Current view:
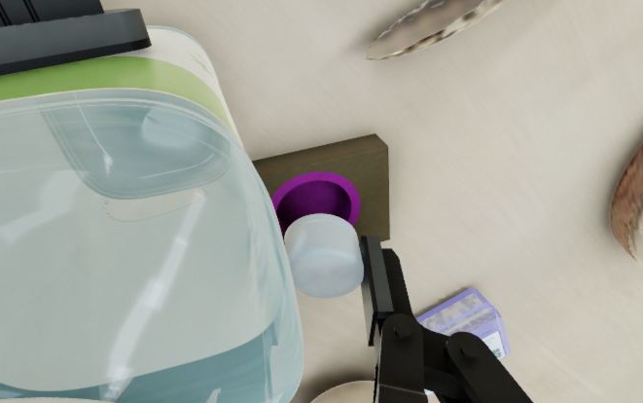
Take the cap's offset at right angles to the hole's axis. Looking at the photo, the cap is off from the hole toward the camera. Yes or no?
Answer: No
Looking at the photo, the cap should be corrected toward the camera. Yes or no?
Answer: Yes
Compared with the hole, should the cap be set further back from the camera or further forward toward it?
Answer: Further forward
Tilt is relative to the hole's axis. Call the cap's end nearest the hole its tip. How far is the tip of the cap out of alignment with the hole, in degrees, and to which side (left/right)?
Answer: 15 degrees, right
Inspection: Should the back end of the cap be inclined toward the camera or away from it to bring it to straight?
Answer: The back end should be inclined 3° toward the camera.
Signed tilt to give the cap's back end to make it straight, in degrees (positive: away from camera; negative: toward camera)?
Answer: -3°
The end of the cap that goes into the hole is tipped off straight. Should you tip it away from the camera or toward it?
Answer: away
